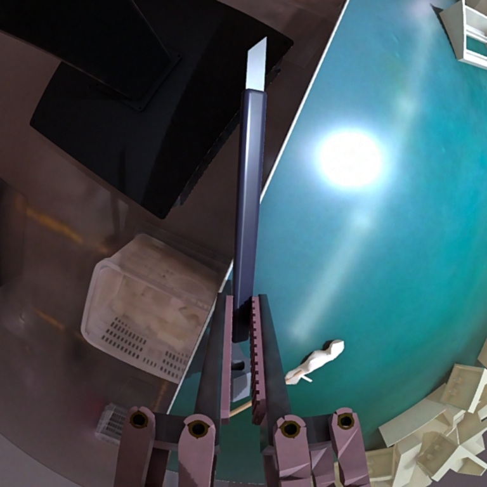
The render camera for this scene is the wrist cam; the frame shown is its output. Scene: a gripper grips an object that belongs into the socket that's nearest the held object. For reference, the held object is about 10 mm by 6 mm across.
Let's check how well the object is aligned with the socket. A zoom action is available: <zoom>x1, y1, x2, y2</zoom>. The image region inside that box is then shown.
<zoom>160, 270, 280, 390</zoom>
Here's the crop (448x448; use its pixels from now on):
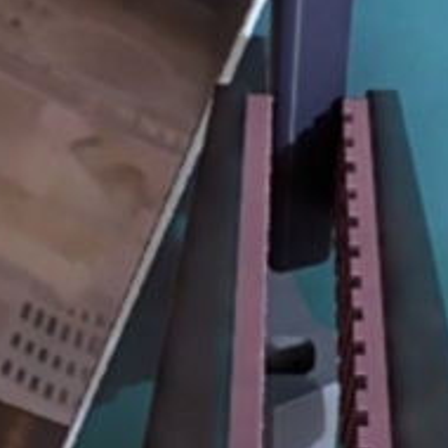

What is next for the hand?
Roll the object 22° clockwise, as seen from its tail end. Shift the object 2.8 mm to the left. Then guide it straight in.

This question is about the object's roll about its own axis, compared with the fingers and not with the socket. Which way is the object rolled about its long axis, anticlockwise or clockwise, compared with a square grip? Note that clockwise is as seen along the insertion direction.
anticlockwise
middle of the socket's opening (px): (275, 355)
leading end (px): (295, 261)
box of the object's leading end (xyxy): [261, 245, 330, 278]
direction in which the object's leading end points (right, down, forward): [-0.06, 0.95, 0.32]
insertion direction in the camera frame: [-0.03, 0.96, 0.29]

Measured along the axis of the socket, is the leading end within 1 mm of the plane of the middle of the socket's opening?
no
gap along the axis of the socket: 20.1 mm
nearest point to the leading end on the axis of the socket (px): (276, 260)
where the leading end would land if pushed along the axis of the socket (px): (292, 356)
